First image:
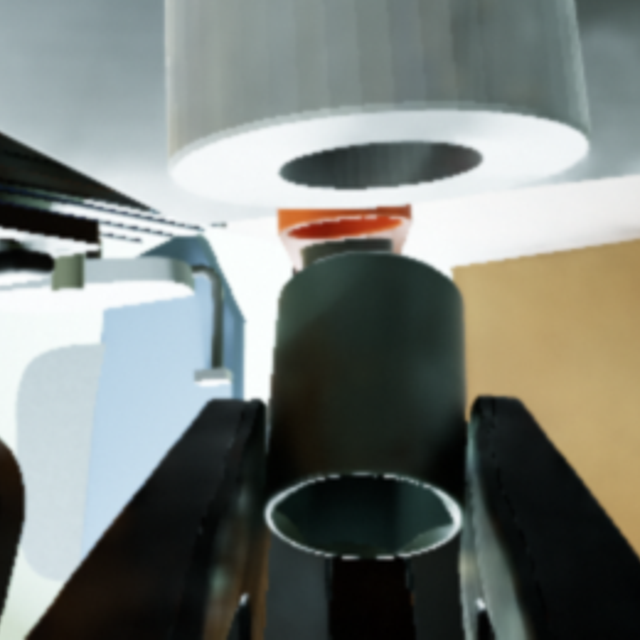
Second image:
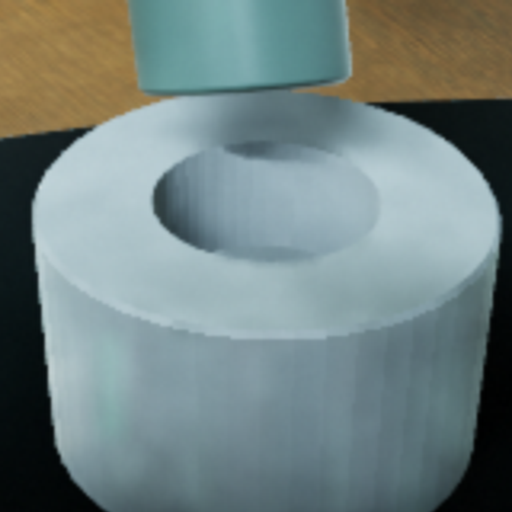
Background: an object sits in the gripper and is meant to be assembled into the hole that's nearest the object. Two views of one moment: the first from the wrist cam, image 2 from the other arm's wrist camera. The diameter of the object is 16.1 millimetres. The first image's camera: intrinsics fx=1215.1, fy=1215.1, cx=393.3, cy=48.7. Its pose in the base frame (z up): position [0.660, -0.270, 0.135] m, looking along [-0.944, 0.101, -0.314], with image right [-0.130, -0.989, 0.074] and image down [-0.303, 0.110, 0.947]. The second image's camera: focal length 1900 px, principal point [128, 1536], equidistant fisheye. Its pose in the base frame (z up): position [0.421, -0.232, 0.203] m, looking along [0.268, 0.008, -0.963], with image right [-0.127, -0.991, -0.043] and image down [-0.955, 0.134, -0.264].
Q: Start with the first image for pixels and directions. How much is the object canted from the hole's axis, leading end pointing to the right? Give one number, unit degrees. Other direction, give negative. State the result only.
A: 5
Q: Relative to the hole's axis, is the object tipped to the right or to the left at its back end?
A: Left
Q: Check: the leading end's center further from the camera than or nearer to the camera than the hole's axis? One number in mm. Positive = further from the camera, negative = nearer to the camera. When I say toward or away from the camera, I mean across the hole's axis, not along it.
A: 0.7
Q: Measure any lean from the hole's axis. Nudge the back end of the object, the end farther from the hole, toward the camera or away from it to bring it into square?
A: Away from it
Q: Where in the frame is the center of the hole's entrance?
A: [381, 167]
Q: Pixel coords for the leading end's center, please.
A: [371, 301]
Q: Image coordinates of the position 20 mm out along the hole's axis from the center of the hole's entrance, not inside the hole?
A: [398, 400]
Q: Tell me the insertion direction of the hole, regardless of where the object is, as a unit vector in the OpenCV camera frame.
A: [-0.07, -0.95, 0.31]
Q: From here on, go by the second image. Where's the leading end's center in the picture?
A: [245, 87]
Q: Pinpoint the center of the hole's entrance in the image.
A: [266, 199]
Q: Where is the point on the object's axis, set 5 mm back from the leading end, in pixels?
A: [239, 27]
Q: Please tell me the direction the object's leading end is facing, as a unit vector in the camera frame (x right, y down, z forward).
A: [0.12, 0.66, 0.74]
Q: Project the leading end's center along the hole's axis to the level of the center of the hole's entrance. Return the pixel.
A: [245, 203]
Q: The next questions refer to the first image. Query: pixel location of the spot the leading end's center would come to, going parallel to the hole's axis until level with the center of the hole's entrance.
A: [362, 170]
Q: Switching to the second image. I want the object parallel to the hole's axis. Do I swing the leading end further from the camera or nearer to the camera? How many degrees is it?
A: Further, 26 degrees
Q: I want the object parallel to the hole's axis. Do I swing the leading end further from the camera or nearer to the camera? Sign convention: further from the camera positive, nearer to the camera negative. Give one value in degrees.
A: 26
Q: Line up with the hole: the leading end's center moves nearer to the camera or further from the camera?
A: Further
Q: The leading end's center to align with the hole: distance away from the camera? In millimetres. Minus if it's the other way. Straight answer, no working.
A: 0.7
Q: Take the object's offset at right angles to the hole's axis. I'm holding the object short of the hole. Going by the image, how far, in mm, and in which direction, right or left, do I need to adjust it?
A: 1.7 mm, right
